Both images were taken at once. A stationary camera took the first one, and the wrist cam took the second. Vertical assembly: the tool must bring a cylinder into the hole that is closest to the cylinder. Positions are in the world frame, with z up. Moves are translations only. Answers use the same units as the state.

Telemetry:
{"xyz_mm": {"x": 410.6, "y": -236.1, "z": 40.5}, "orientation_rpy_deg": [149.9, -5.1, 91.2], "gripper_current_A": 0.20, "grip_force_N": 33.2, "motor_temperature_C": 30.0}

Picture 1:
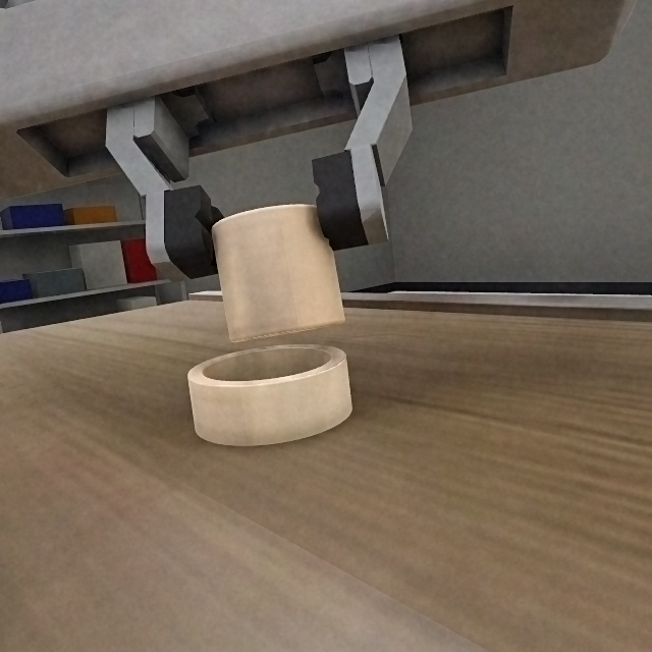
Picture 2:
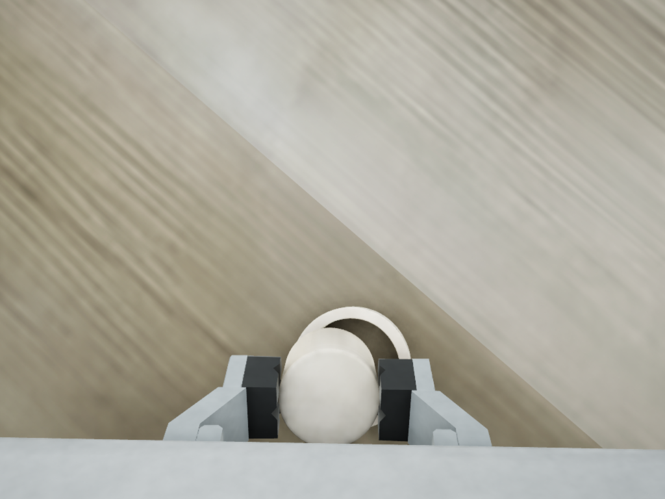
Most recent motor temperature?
30.0 C
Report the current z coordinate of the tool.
40.5 mm
